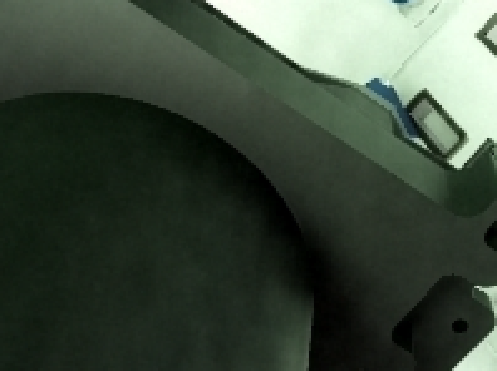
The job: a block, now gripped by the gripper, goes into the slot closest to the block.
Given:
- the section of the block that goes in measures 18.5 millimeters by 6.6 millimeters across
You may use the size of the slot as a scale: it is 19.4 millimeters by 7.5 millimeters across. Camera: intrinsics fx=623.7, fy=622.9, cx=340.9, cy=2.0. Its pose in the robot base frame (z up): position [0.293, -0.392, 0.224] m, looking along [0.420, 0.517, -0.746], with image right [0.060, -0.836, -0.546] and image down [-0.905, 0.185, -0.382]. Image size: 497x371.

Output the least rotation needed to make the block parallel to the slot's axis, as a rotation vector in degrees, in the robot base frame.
[2, 13, 0]

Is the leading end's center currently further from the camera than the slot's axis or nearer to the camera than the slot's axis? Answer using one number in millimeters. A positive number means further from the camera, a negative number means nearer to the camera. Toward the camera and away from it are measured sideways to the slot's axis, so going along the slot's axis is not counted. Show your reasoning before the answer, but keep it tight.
Leading end at (397, 116), slot at (433, 125)
Gap along the axis ≈ 6.4 mm
Pushed straight in, it lands at (407, 120)
Its miss has a component of 25.6 px further from the camera
Scale that way ≈ 2.73 px/mm
Offset = 25.6 / 2.73 = 9.4 mm
Answer: 9.4

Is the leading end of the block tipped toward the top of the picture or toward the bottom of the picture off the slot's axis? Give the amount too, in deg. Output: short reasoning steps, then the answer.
Leading end at (397, 116)
10 mm back along its center line: (381, 115)
If it were straight, that would be at (382, 108)
The difference has a component of 6.7 px toward the bottom of the picture
At about 3.27 px/mm, that's 6.7 / 3.27 = 2.0 mm
Its tail end leans asin(2.0 / 10) = 12° that way, so its leading end points toward the top of the picture
Answer: up, 12°

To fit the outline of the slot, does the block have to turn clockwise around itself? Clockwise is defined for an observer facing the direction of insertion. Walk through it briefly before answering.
Across its leading end, its midline runs from (385, 91) to (410, 142)
Matched to the slot, that would run from (380, 96) to (416, 137)
So it's rolled about 16° clockwise
Answer: no

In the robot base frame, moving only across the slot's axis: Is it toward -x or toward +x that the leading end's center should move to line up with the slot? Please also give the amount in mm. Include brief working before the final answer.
Move toward the bottom of the picture ≈ -2.7 mm, along [-0.87, 0.49, 0.00]
Move further from the camera ≈ -9.4 mm, along [0.49, 0.87, 0.00]
x: -2.7 × -0.87 + -9.4 × 0.49 = -2.3 mm
Answer: -x, 2.3 mm

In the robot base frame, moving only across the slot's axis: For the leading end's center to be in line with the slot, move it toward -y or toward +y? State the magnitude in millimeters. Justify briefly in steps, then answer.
Move toward the bottom of the picture ≈ -2.7 mm, along [-0.87, 0.49, 0.00]
Move further from the camera ≈ -9.4 mm, along [0.49, 0.87, 0.00]
y: -2.7 × 0.49 + -9.4 × 0.87 = -9.5 mm
Answer: -y, 9.5 mm

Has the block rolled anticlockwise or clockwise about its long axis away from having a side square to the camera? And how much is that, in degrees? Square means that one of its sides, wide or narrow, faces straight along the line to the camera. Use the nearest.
anticlockwise, 32°
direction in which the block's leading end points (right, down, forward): [0.57, 0.17, 0.80]
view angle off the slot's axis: 29°
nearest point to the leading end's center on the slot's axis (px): (424, 120)
